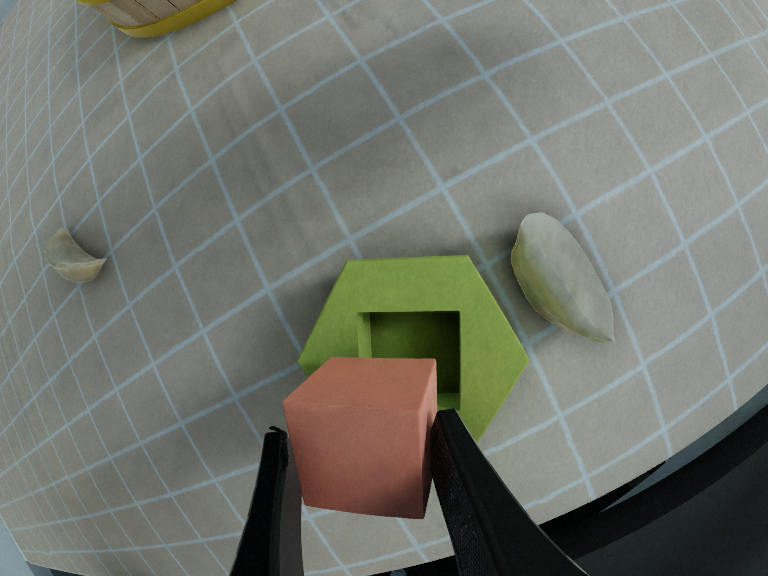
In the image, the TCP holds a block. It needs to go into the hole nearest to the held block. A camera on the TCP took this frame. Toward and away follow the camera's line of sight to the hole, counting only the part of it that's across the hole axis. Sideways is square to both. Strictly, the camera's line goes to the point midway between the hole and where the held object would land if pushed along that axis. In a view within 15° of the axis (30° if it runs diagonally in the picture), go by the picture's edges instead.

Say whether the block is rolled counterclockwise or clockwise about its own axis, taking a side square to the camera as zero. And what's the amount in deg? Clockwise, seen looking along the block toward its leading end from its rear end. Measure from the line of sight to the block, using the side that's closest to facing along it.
28 degrees counterclockwise

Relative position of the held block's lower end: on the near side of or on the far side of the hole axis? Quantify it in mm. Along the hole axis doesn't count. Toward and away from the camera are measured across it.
14.7 mm to the far side

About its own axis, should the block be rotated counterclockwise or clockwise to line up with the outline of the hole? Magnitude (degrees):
1 degree clockwise

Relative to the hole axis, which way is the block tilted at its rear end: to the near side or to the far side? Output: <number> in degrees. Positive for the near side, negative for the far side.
-8

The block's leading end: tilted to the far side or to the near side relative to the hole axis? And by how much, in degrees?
8 degrees to the near side

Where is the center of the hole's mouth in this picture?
(409, 362)

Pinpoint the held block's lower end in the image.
(385, 406)

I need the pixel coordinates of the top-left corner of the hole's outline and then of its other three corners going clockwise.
(356, 312), (460, 310), (460, 411), (361, 410)

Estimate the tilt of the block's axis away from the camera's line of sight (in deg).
30

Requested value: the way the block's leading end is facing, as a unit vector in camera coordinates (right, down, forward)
[0.23, -0.16, 0.96]

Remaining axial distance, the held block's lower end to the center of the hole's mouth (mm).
Unclear from nearly end-on: roughly 0 to 11 mm. A side view would help.

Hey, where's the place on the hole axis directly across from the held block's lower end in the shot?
(406, 369)

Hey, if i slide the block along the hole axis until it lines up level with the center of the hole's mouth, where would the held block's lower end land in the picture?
(389, 397)
